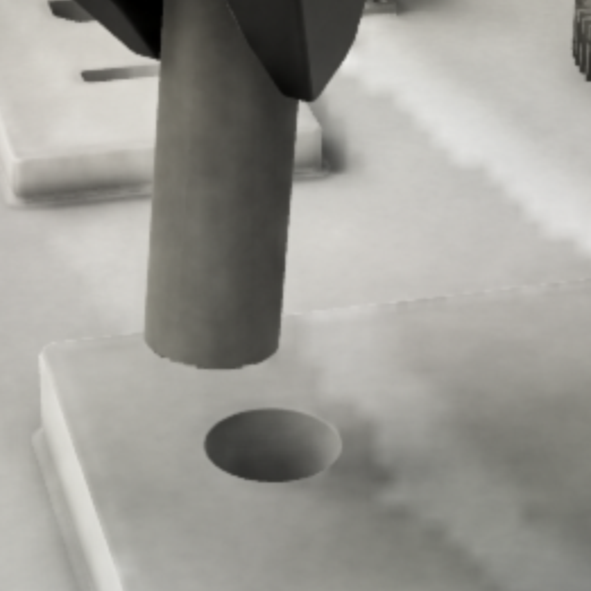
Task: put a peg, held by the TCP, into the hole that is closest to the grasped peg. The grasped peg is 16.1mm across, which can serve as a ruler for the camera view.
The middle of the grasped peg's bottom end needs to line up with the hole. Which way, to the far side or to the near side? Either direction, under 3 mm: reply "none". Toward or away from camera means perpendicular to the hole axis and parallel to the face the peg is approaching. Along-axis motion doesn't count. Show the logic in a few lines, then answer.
Bottom at x=211, y=343, hole at x=272, y=443
Gap along the axis ≈ 19.2 mm
Pushed straight in, it lands at x=211, y=478
Its miss has a component of 34.3 px to the near side
Scale that way ≈ 4.43 px/mm
Offset = 34.3 / 4.43 = 7.7 mm
Answer: far side
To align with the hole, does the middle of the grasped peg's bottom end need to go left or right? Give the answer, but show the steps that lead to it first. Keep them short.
Bottom at x=211, y=343, hole at x=272, y=443
Gap along the axis ≈ 19.2 mm
Pushed straight in, it lands at x=211, y=478
Its miss has a component of 61.2 px left
Scale that way ≈ 8.11 px/mm
Offset = 61.2 / 8.11 = 7.5 mm
Answer: right
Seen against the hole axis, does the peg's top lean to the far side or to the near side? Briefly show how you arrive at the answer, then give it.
If it were straight, the peg would be seen about 59° from end-on
It's seen about 66° from end-on
Its top leans 66 - 59 = 7° to the far side, so its bottom points to the near side
Answer: far side
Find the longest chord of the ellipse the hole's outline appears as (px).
135
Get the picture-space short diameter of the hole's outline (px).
73
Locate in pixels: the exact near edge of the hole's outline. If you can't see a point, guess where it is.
x=273, y=481
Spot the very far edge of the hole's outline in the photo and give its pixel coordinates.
x=272, y=407
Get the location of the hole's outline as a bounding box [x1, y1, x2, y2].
[205, 408, 340, 481]
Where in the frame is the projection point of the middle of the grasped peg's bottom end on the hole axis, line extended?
x=274, y=310
